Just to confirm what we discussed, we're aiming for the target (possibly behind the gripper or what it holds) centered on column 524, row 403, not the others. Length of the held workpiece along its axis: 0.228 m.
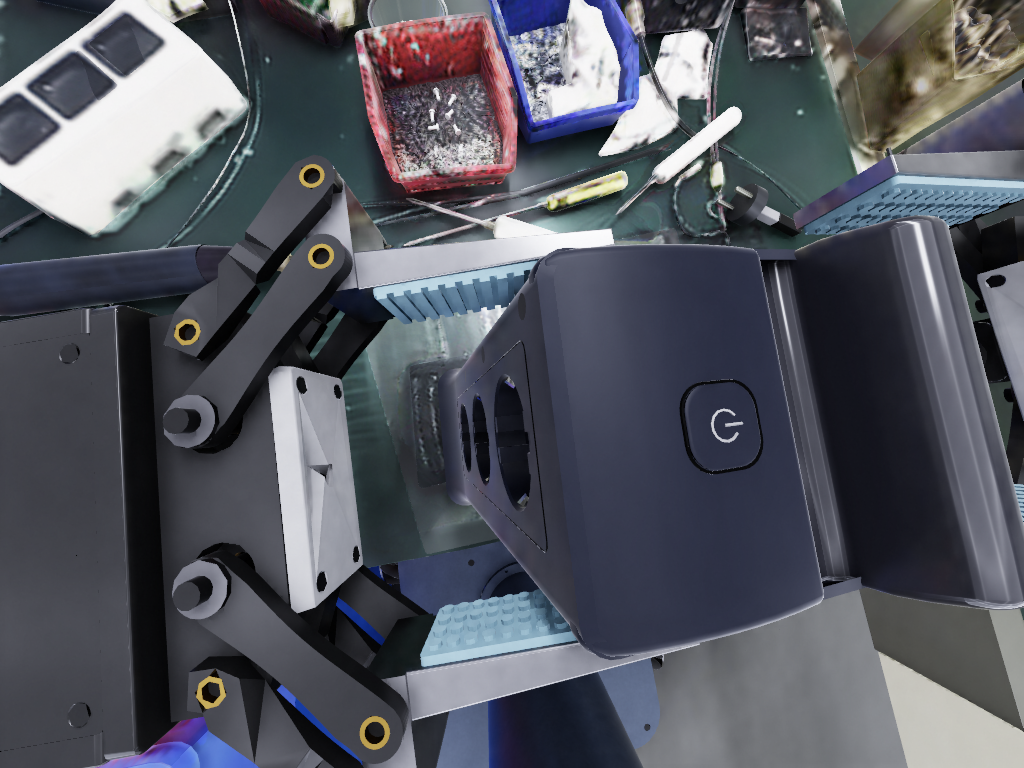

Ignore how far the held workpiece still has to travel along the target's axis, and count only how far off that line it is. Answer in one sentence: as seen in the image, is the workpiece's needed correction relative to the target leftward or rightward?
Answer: Its needed correction is rightward.
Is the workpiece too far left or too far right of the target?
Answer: left
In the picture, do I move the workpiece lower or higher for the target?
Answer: Move it higher in the picture.
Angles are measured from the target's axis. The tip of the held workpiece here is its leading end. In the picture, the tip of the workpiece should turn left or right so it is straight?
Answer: right
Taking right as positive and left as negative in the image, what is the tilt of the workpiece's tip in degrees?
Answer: -9°
